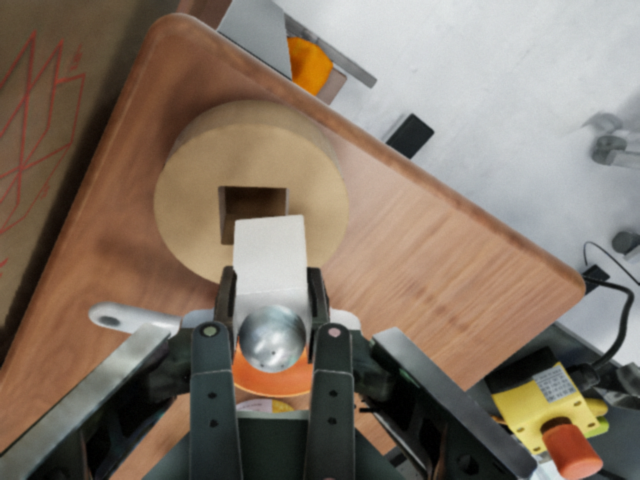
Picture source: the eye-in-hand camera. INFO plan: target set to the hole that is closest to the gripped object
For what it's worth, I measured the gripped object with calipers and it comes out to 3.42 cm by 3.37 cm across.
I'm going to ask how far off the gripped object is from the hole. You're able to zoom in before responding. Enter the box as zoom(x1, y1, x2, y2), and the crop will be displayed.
zoom(120, 120, 430, 430)
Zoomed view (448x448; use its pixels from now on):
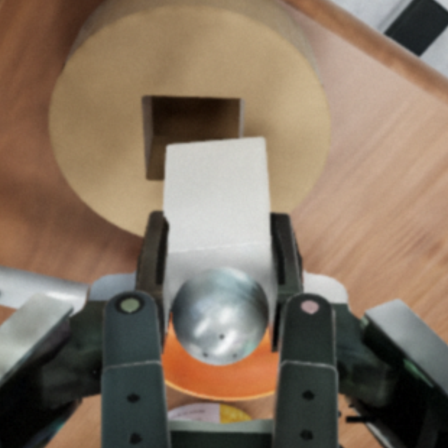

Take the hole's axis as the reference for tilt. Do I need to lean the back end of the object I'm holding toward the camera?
No.

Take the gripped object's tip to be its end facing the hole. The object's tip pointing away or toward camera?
away

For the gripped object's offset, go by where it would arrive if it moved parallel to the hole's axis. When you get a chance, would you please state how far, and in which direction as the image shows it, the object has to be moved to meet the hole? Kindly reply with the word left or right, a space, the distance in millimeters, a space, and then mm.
left 10 mm

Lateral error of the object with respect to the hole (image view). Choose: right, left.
Right

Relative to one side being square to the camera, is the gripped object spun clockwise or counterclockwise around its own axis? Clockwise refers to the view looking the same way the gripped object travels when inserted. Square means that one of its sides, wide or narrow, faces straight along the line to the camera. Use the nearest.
counterclockwise

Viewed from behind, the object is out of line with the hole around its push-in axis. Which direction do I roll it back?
Clockwise

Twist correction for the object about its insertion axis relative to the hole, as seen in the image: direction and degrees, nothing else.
clockwise 7°

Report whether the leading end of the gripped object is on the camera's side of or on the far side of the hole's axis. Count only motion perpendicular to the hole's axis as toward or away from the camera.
far side

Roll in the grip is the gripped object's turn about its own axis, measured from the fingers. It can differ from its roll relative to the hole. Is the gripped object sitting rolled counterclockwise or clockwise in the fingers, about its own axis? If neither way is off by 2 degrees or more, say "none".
counterclockwise
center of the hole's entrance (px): (193, 141)
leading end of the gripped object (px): (220, 182)
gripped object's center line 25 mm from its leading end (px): (220, 222)
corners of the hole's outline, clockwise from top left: (141, 95), (245, 98), (240, 182), (145, 180)
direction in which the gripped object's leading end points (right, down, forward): [-0.09, -0.51, 0.86]
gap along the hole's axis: 12 mm
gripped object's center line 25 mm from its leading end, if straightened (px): (220, 227)
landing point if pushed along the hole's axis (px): (220, 163)
